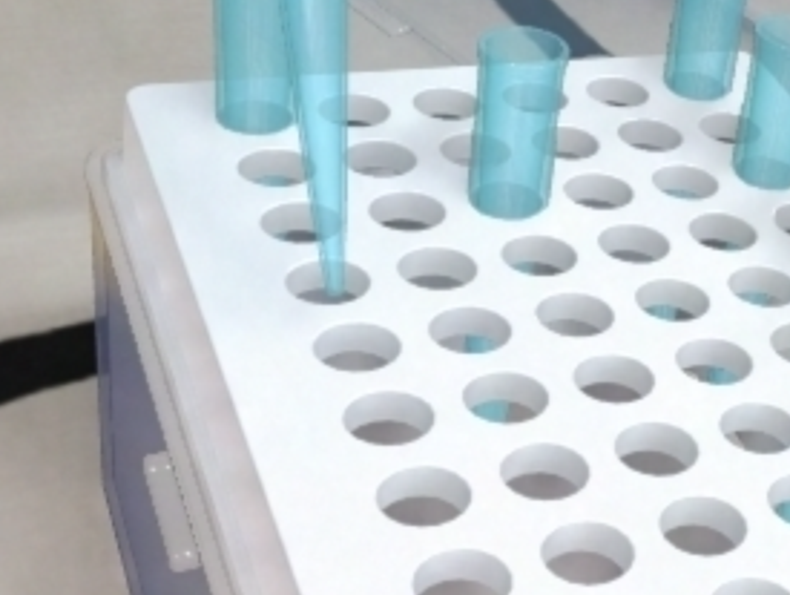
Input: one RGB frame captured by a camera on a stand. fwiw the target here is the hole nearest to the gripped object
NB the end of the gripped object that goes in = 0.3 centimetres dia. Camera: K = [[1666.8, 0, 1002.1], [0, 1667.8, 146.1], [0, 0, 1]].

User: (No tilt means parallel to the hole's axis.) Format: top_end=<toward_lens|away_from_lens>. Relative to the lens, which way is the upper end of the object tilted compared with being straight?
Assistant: top_end=away_from_lens
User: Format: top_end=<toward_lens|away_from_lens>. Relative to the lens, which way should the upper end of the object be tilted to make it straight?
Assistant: top_end=toward_lens
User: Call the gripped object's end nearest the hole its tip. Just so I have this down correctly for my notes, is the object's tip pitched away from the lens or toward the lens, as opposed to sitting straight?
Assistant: Toward
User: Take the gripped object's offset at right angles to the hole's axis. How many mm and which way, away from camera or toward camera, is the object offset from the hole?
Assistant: 1.1 mm toward the camera.
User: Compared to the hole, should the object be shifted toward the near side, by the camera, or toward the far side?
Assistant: Toward the far side, 1.1 mm.
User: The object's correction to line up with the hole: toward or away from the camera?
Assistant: Away
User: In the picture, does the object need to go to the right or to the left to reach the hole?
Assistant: It needs to go to the right.
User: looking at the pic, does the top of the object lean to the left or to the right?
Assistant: left
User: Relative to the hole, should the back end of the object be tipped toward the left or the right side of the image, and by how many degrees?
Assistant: Toward the right side, 7 degrees
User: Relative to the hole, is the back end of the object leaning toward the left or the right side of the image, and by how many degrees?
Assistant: Toward the left side, 7 degrees
